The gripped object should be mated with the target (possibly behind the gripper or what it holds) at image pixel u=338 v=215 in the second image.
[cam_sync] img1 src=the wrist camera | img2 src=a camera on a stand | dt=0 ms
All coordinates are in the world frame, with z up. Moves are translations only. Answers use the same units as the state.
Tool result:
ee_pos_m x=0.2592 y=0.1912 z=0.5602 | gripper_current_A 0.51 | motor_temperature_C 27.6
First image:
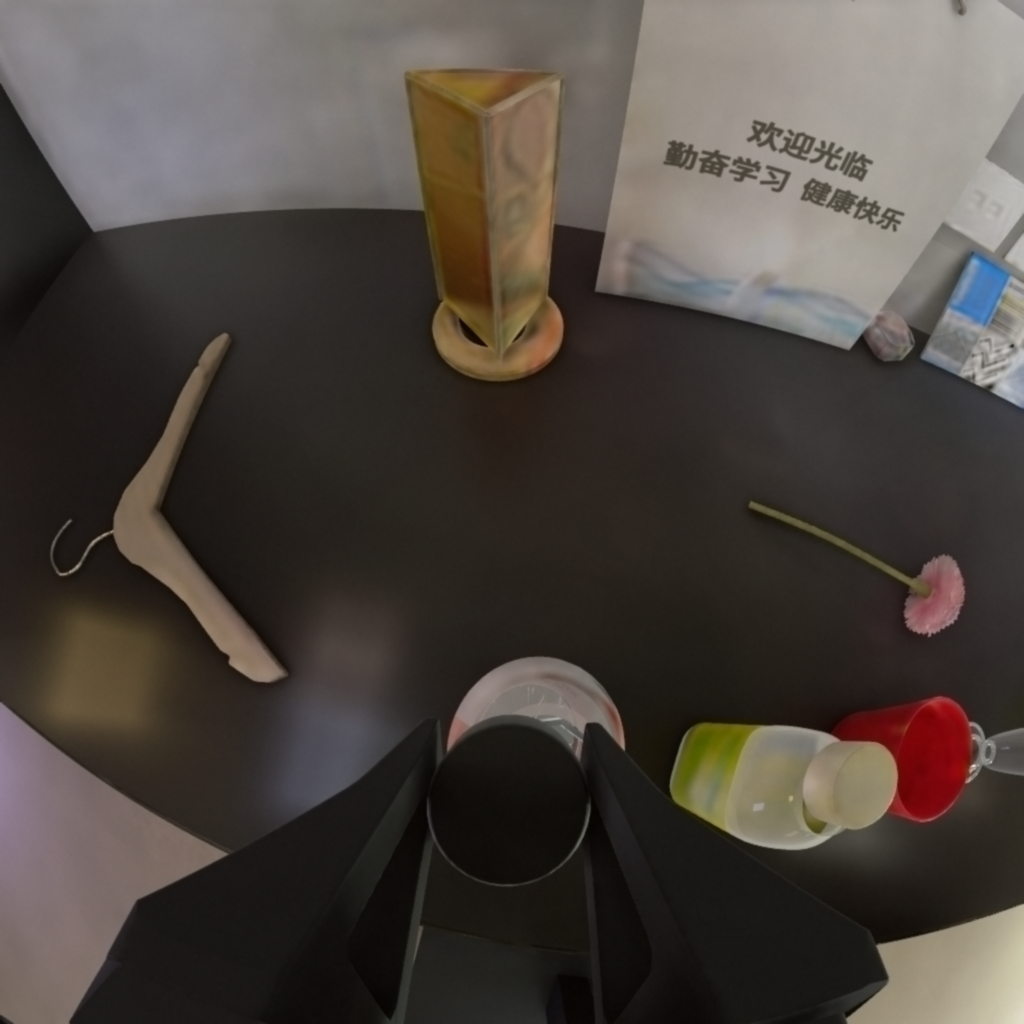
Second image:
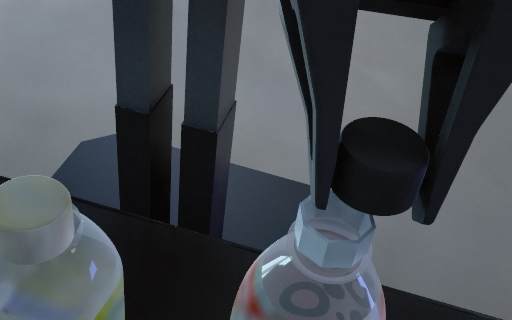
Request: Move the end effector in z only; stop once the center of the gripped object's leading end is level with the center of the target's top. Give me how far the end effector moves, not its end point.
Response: x=0.0000 y=0.0000 z=-0.0156
